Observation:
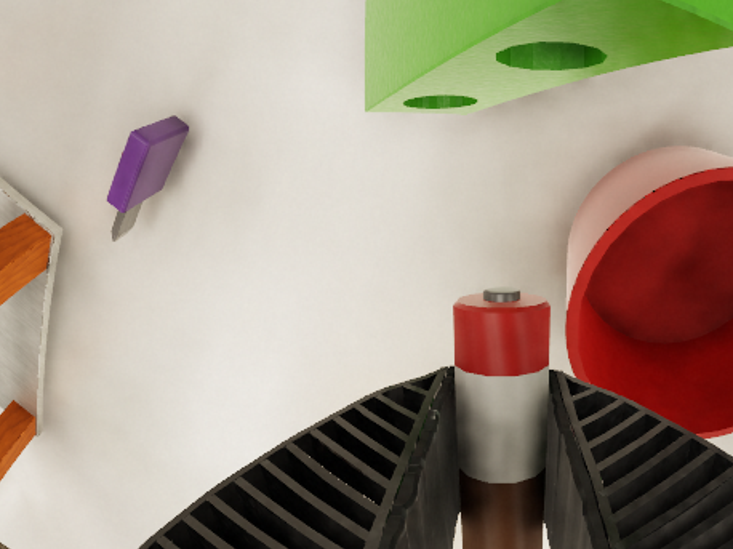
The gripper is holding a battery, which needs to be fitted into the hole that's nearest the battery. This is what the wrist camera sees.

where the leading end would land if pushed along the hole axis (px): [497, 50]

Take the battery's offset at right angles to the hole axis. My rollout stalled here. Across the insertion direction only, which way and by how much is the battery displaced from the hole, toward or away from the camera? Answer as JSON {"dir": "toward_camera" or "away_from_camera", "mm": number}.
{"dir": "toward_camera", "mm": 4}

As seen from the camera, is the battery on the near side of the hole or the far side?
near
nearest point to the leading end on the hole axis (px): [553, 284]

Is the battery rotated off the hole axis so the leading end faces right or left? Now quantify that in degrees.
1° right
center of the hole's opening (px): [551, 57]

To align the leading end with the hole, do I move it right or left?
right

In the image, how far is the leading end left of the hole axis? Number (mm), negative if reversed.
+8

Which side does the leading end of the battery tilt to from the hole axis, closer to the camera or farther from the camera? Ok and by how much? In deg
1° farther

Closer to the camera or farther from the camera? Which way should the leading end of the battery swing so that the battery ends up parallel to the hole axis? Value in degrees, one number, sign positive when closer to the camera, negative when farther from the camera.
+1
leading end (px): [501, 289]
